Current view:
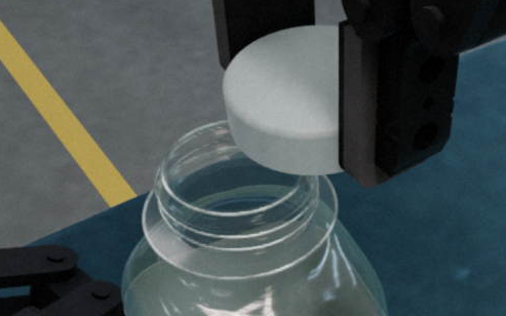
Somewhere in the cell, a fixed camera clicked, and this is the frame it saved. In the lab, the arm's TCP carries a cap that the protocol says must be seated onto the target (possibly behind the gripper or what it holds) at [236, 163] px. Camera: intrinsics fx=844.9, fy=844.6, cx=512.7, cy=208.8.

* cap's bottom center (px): (319, 115)
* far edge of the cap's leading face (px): (311, 63)
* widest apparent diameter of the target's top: 150 px
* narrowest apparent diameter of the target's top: 95 px
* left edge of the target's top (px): (158, 169)
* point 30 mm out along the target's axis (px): (219, 51)
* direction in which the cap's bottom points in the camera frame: [-0.07, 0.68, 0.73]
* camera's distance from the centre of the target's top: 20.0 cm
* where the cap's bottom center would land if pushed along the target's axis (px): (320, 144)
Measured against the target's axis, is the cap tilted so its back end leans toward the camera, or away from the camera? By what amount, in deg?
toward, 1 degree
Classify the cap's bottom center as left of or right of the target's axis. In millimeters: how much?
right, 19.1 mm
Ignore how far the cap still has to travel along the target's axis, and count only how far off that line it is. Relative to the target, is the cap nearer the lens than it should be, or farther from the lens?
Farther
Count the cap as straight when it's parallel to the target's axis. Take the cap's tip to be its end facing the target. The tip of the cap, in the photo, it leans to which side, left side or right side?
right
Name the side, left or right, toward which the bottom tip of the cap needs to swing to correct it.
left
